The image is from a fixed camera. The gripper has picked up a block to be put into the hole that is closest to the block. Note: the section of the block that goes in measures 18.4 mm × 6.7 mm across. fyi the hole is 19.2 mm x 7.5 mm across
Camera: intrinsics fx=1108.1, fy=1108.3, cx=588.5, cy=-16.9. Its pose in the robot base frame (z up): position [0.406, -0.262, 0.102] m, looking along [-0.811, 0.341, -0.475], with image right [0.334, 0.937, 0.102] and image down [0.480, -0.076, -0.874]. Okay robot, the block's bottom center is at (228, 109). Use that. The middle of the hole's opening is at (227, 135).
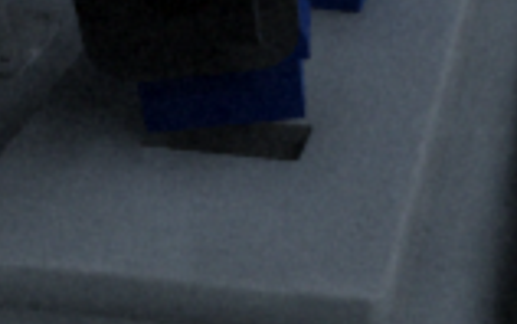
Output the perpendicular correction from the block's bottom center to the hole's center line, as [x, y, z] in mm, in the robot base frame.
[-0.1, -0.3, 0.0]

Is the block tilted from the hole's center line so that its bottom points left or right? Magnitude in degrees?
4° right

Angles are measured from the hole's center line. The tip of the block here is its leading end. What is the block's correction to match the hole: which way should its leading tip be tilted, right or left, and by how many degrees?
Left, 4 degrees

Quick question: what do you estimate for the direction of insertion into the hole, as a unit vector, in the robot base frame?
[0.00, 0.00, -1.00]

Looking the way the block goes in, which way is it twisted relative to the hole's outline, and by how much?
Counterclockwise, 13°

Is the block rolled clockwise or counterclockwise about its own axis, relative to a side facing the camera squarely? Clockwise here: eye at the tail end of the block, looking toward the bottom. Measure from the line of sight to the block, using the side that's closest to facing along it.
clockwise

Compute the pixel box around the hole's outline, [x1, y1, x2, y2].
[139, 110, 311, 160]

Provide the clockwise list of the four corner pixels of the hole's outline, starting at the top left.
(160, 110), (311, 124), (297, 160), (139, 146)

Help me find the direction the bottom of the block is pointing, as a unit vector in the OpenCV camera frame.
[-0.04, 0.87, 0.49]

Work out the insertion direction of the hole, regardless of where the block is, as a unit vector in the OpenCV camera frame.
[-0.10, 0.87, 0.48]

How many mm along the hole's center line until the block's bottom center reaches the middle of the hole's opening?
3.9 mm

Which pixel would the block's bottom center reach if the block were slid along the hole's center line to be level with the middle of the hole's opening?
(230, 135)

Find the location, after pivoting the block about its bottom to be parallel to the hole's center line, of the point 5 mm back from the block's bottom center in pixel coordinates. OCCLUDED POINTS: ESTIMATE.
(226, 75)

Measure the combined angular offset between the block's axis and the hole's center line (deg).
4
